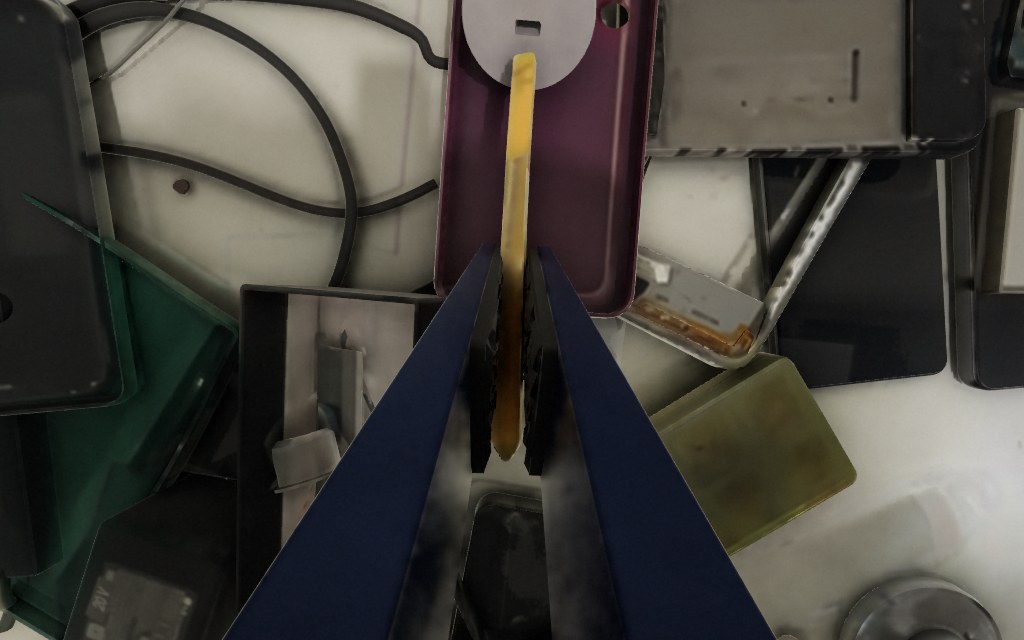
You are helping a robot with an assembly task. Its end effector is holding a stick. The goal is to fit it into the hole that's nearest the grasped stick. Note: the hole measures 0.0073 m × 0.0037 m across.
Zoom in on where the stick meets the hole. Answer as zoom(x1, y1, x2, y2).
zoom(460, 0, 640, 180)
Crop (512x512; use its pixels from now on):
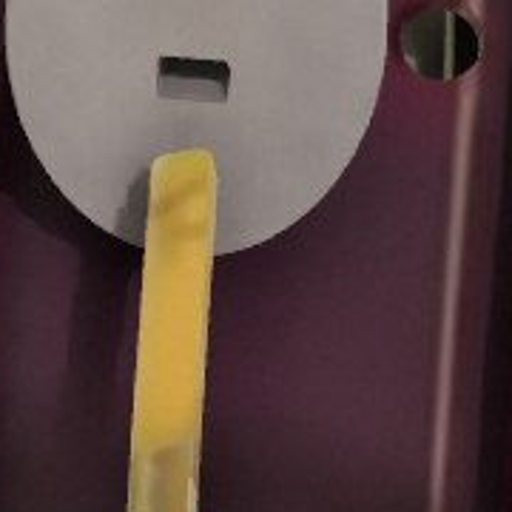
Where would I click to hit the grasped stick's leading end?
(184, 162)
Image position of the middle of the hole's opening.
(193, 80)
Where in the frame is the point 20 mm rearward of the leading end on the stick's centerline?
(175, 325)
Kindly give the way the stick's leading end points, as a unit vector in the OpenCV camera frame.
[0.05, -0.98, 0.20]
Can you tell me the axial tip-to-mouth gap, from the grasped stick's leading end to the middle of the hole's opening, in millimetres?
5
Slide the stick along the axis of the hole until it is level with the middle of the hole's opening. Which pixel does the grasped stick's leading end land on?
(187, 126)
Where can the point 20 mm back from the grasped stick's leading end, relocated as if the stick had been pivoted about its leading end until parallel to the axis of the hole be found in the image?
(172, 320)
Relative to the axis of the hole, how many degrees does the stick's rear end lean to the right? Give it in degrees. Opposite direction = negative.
1
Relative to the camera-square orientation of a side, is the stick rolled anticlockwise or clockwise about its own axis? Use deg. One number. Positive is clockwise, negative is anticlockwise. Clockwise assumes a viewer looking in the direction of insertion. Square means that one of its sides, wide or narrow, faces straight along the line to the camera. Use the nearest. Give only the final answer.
-17
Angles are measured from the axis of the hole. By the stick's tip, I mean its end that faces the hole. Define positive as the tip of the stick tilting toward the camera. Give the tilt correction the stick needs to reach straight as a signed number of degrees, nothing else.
-2
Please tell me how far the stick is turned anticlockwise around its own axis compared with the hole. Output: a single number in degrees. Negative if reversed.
17
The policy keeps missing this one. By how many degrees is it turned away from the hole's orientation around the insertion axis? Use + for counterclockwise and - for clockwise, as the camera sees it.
17°
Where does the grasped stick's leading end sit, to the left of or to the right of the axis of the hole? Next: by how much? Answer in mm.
0 mm
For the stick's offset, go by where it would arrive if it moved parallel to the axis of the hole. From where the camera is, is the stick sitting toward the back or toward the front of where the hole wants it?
back
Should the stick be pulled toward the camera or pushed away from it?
pulled
